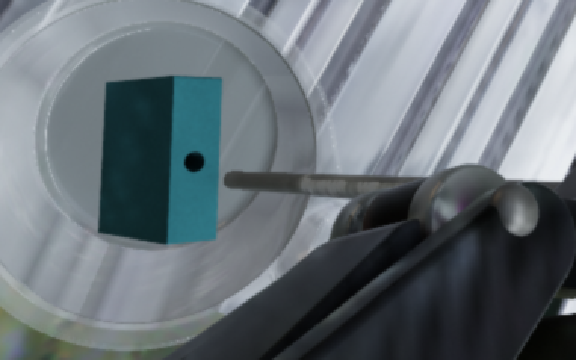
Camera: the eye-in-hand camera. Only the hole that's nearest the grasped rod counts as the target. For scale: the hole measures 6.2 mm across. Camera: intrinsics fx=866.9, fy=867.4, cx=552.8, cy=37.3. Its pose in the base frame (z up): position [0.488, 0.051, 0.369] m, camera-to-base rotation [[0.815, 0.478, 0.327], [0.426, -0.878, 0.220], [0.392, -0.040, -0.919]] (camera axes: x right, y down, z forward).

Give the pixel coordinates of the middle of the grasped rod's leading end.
(230, 179)
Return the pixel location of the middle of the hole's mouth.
(194, 162)
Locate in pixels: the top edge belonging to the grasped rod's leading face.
(231, 172)
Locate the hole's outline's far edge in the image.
(204, 162)
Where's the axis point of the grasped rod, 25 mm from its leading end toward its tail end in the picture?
(255, 181)
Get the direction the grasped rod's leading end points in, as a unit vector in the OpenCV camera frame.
[-0.59, 0.11, 0.80]
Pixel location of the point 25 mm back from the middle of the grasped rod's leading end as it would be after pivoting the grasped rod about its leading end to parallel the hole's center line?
(273, 182)
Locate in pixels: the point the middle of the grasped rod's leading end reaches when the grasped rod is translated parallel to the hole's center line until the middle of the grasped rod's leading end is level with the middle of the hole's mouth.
(228, 179)
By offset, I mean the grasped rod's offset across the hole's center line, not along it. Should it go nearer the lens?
Yes
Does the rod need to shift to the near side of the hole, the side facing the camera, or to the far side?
near
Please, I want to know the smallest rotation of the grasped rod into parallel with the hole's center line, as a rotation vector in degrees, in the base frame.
[-5, 12, -1]
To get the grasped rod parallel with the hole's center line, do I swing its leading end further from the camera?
No
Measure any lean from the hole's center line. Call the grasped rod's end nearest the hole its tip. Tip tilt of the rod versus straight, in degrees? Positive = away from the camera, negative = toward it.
+13°
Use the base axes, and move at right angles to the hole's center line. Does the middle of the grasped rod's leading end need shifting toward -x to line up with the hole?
Yes
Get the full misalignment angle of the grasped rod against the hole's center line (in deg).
13
